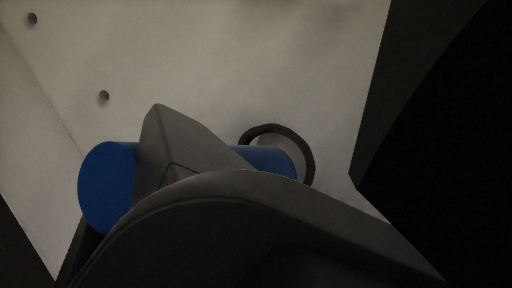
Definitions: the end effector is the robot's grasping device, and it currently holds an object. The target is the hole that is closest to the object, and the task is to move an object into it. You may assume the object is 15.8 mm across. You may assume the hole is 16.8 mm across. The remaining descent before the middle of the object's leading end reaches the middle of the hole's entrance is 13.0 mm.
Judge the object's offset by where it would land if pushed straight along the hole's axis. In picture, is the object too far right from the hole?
Yes
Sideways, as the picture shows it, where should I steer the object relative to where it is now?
Further left
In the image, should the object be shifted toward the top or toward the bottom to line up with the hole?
Toward the bottom
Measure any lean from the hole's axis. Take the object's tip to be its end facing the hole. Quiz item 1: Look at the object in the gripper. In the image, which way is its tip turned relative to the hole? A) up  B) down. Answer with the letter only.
B
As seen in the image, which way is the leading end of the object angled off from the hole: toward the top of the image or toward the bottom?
bottom
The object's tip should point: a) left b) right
a
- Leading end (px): [269, 179]
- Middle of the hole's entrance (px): [274, 164]
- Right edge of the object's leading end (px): [298, 185]
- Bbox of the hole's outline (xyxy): [244, 132, 306, 194]
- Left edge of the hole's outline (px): [244, 160]
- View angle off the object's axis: 33 degrees
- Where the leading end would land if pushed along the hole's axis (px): [287, 161]
